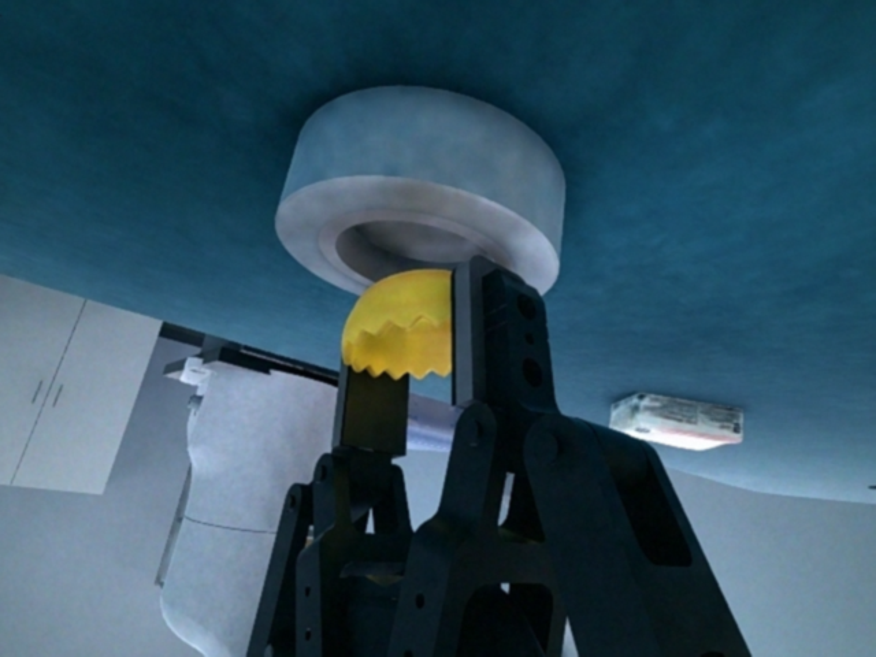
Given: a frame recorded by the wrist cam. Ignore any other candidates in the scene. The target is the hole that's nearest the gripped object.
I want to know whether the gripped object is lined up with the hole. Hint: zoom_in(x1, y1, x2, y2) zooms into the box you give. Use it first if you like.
zoom_in(300, 110, 620, 430)
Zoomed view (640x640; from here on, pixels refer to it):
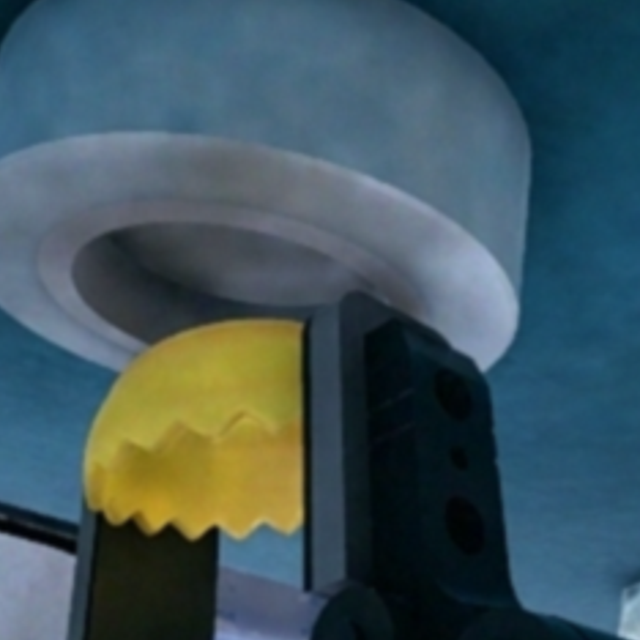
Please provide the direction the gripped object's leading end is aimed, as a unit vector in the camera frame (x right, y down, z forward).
[-0.09, -0.92, 0.37]
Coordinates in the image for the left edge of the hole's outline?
(71, 278)
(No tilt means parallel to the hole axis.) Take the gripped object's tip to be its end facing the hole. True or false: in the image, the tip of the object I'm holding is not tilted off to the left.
False
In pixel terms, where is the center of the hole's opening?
(232, 308)
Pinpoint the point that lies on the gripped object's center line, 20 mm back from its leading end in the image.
(256, 489)
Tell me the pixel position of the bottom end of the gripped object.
(244, 362)
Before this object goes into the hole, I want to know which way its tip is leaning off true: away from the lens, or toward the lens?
Away from the lens
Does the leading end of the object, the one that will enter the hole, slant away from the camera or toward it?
away
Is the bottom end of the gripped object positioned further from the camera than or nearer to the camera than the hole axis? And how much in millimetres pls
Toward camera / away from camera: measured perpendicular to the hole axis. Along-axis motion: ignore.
Further, 6 mm
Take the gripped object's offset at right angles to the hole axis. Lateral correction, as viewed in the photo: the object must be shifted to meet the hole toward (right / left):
Left
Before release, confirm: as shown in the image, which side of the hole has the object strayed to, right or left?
Right
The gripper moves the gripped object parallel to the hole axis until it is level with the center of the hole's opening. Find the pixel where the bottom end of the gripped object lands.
(250, 328)
